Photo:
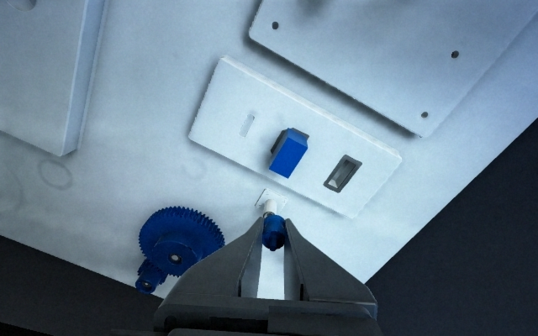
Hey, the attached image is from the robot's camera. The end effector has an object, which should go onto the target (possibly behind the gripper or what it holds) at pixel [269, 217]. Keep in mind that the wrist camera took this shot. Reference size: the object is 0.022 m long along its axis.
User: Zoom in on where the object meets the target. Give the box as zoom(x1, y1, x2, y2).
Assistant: zoom(230, 180, 330, 280)
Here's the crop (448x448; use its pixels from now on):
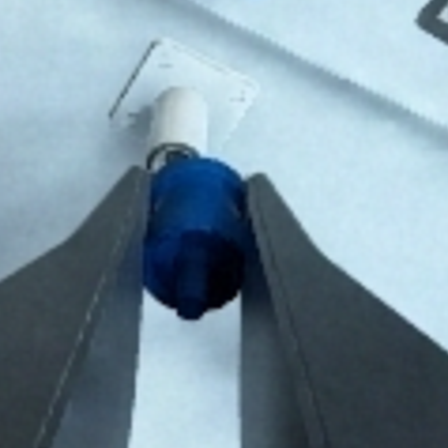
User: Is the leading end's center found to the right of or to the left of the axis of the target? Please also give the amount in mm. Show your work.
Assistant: Leading end at (197, 200), target at (175, 168)
Gap along the axis ≈ 7.9 mm
Pushed straight on, it lands at (200, 165)
Its miss has a component of 24.6 px right
Scale that way ≈ 7.07 px/mm
Offset = 24.6 / 7.07 = 3.5 mm
Answer: 3.5 mm right
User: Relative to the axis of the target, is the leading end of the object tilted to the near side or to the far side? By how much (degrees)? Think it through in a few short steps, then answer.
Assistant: Leading end at (197, 200)
20 mm back along its center line: (191, 298)
If it were straight, that would be at (188, 306)
The difference has a component of 8.6 px to the near side
At about 6.35 px/mm, that's 8.6 / 6.35 = 1.4 mm
Its back end leans asin(1.4 / 20) = 4° that way, so its leading end points to the far side
Answer: 4° to the far side
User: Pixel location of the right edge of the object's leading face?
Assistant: (251, 206)
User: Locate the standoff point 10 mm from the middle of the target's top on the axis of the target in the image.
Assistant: (169, 214)
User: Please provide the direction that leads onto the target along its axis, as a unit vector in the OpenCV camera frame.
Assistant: [0.07, -0.44, 0.89]
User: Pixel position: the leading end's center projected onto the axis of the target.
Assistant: (171, 204)
